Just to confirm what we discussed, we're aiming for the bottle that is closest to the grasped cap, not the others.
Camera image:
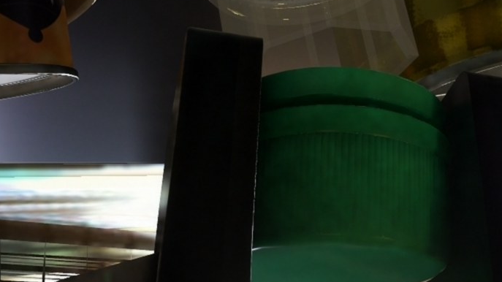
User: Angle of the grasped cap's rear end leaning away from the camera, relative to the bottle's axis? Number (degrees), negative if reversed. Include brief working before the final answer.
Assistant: If it were straight, the grasped cap would be seen about 67° from end-on
It's seen about 66° from end-on
Its rear end leans 67 - 66 = 1° towards the camera, so its leading end points away from the camera
Answer: -1

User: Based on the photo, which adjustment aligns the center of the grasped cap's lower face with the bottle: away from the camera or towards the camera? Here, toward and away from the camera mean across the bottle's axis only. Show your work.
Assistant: Leading end at (336, 116), bottle at (327, 68)
Gap along the axis ≈ 3.4 mm
Pushed straight on, it lands at (331, 89)
Its miss has a component of 21.1 px away from the camera
Scale that way ≈ 3.85 px/mm
Offset = 21.1 / 3.85 = 5.5 mm
Answer: towards

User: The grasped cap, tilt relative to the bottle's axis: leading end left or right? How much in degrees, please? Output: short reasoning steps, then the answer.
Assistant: Leading end at (336, 116)
10 mm back along its center line: (334, 198)
If it were straight, that would be at (354, 197)
The difference has a component of 19.5 px left
At about 9.08 px/mm, that's 19.5 / 9.08 = 2.1 mm
Its rear end leans asin(2.1 / 10) = 12° that way, so its leading end points right
Answer: right, 12°
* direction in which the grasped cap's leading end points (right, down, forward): [-0.01, -0.91, 0.42]
